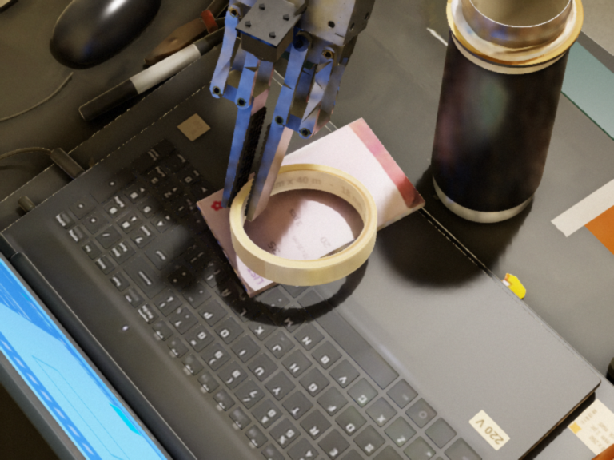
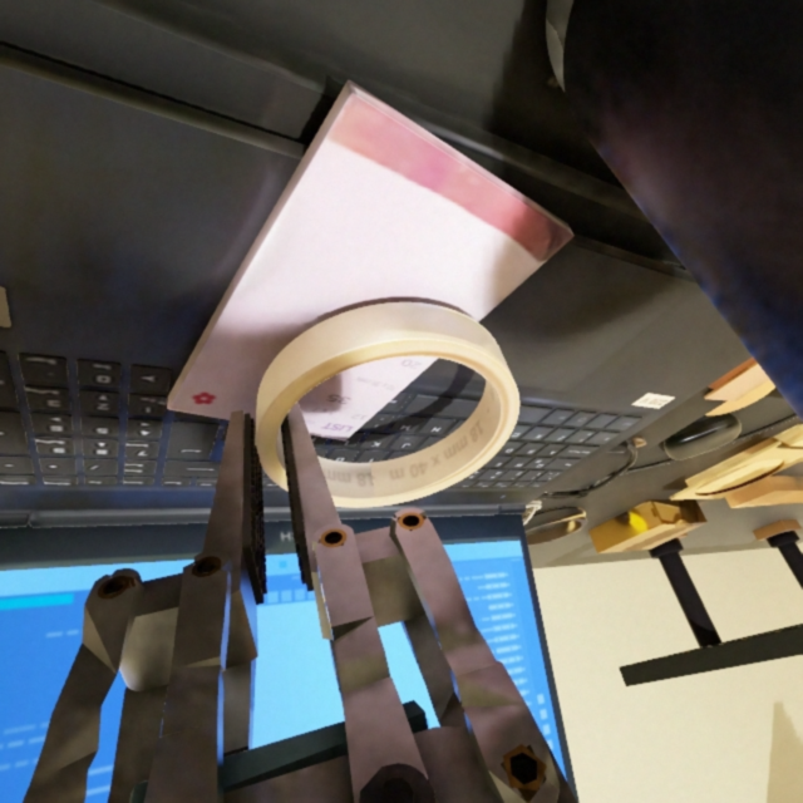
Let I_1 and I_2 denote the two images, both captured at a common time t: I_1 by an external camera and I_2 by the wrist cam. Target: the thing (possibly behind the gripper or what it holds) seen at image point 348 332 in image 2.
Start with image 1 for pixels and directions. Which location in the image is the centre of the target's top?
(308, 202)
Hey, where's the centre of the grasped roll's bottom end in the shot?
(303, 231)
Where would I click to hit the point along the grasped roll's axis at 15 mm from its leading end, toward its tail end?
(303, 217)
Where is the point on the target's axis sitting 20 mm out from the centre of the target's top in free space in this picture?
(307, 187)
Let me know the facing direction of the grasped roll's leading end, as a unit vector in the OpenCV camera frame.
[0.01, 0.63, 0.78]
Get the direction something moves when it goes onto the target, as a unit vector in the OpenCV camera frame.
[0.05, 0.48, 0.88]
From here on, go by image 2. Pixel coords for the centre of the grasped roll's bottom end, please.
(383, 400)
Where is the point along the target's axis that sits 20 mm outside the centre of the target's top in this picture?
(356, 377)
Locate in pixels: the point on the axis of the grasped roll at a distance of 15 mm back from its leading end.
(388, 429)
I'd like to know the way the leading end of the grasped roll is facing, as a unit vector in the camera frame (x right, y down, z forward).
[-0.16, -0.72, 0.67]
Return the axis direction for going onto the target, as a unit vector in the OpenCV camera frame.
[-0.19, -0.83, 0.52]
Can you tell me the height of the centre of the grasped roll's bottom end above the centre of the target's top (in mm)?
13 mm
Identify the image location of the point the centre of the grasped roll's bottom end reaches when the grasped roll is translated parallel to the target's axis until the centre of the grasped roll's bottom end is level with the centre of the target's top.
(377, 375)
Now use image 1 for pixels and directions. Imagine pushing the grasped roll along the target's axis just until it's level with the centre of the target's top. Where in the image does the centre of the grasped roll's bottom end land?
(304, 240)
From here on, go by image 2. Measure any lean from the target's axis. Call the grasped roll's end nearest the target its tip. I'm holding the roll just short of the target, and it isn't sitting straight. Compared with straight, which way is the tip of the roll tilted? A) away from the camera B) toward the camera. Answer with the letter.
A
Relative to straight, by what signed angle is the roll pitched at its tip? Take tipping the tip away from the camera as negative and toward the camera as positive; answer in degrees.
-11°
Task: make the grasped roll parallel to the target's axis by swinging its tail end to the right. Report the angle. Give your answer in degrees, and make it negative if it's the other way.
1
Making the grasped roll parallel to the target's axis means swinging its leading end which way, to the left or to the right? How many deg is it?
left, 1°
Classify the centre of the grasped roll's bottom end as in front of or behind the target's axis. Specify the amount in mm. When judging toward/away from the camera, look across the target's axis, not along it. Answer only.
behind, 30 mm
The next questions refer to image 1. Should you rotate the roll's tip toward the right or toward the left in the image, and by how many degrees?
Toward the right, 4°
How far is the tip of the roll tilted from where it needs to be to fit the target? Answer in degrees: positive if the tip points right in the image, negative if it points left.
-4°
